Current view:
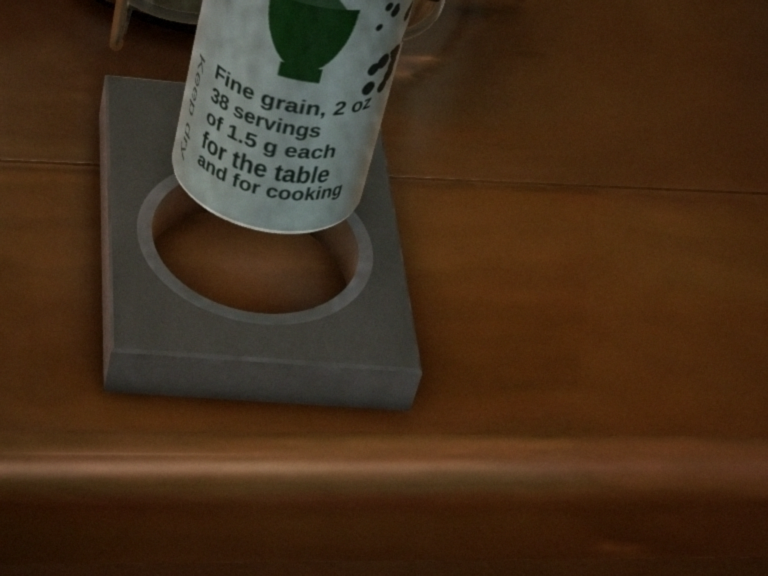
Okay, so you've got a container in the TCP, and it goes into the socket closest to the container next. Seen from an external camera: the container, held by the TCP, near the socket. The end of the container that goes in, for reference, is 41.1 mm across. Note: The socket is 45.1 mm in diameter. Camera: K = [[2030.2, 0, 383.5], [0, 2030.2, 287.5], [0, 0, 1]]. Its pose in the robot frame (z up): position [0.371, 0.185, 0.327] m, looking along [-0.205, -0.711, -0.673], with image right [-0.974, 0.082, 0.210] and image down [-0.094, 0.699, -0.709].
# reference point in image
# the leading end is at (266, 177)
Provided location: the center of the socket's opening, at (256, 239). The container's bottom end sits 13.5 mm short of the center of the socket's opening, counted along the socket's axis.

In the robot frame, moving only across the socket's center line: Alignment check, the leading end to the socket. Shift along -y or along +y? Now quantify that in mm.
5 mm +y
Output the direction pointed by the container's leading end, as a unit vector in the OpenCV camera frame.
[-0.23, 0.77, 0.60]
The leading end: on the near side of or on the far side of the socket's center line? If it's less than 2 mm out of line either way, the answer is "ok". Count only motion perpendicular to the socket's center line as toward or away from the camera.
far side
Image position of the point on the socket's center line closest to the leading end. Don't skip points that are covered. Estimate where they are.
(267, 192)
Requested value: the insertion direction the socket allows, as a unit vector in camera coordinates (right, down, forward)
[-0.21, 0.71, 0.67]
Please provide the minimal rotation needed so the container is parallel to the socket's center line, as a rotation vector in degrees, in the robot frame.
[-5, 1, 0]
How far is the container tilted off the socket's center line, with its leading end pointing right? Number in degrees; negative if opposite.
0
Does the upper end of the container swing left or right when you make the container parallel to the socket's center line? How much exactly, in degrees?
0°
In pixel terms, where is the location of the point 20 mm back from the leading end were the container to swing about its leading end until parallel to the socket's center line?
(283, 104)
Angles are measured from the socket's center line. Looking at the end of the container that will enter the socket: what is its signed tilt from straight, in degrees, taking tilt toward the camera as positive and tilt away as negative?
6°
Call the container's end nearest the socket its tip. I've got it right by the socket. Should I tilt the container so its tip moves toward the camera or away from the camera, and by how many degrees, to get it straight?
Tip away from the camera, 6°
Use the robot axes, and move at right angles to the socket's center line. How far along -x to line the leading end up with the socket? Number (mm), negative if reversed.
0
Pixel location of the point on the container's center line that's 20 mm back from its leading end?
(285, 99)
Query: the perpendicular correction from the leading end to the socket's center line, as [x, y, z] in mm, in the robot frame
[0.1, 5.0, 0.0]
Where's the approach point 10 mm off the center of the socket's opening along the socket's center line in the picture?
(264, 205)
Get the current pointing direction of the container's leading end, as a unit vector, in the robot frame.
[0.03, 0.09, -1.00]
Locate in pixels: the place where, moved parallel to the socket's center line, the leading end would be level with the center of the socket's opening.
(255, 223)
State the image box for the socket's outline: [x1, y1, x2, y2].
[151, 170, 358, 313]
